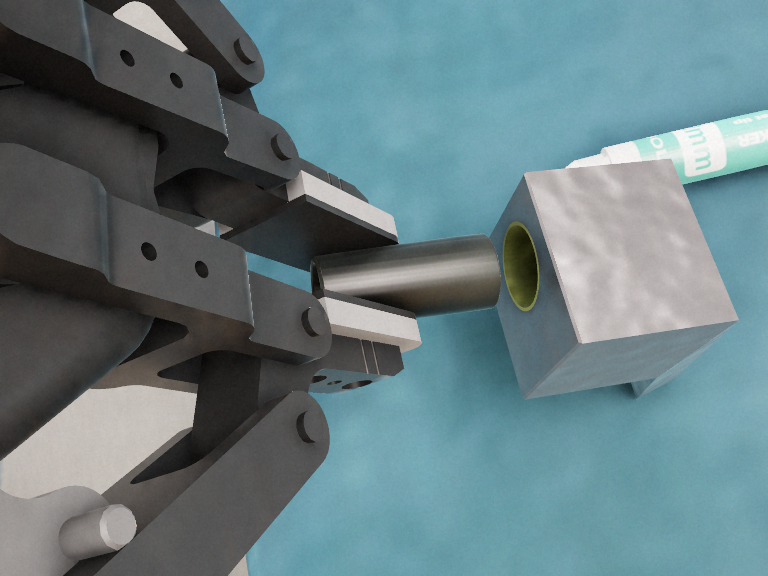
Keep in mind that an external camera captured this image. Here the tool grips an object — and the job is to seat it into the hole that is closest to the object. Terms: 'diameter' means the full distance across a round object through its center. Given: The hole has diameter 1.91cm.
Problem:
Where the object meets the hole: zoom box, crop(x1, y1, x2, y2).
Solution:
crop(270, 110, 560, 400)
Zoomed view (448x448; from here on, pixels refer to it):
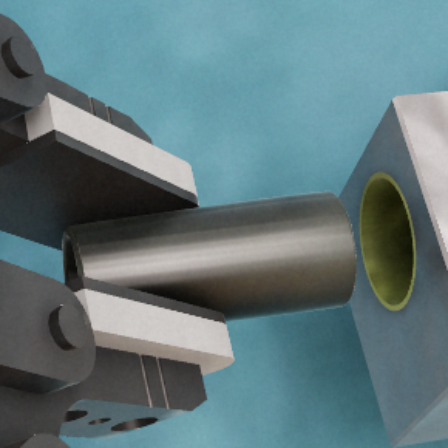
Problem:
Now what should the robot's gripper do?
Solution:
Shift the object 0.9 mm toward the viewer. Then slide it straight in.
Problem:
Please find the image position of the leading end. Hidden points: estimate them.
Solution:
(334,248)
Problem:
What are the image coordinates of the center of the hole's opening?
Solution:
(386,241)
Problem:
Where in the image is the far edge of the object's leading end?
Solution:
(314,251)
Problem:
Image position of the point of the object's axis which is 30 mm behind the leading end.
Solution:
(137,274)
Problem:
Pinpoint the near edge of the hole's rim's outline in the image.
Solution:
(412,238)
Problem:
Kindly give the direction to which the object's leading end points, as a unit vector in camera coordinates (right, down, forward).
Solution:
[0.97, -0.13, 0.23]
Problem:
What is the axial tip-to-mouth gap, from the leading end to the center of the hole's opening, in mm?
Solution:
7.8 mm
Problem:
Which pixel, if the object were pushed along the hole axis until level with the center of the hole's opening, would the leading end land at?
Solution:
(383,242)
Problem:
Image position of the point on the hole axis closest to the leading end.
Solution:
(336,247)
